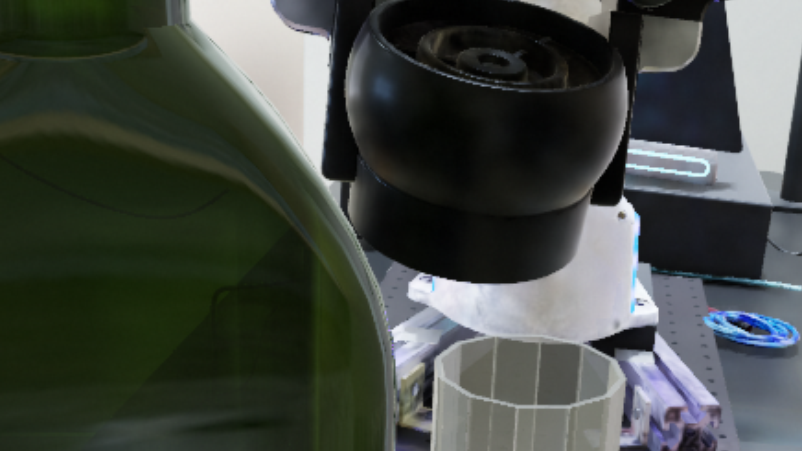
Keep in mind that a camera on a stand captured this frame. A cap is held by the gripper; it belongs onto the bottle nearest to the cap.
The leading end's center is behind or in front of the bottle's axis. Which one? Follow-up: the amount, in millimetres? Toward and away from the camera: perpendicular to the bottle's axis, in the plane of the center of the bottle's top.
In front, 5 mm
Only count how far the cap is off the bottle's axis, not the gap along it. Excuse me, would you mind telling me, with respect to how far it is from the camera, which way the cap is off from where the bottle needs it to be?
Too near the camera
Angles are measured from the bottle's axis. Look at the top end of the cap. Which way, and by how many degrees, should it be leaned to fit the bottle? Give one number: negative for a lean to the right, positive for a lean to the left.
+6°
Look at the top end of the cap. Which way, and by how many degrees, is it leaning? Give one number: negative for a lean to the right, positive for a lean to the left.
-6°
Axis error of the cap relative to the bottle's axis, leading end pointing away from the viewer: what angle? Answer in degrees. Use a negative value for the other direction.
13
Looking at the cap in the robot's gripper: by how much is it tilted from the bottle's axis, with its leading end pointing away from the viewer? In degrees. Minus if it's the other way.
13
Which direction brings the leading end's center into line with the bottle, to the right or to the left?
Right
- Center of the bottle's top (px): (530, 368)
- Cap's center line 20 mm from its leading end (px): (481, 131)
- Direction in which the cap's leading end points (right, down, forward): [-0.18, 0.82, 0.54]
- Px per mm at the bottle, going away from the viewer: 1.8
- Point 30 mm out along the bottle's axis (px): (539, 234)
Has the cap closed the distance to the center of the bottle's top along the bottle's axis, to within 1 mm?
No
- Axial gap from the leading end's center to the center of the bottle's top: 33 mm
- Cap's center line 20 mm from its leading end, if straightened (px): (470, 123)
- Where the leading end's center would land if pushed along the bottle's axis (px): (457, 373)
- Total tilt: 15°
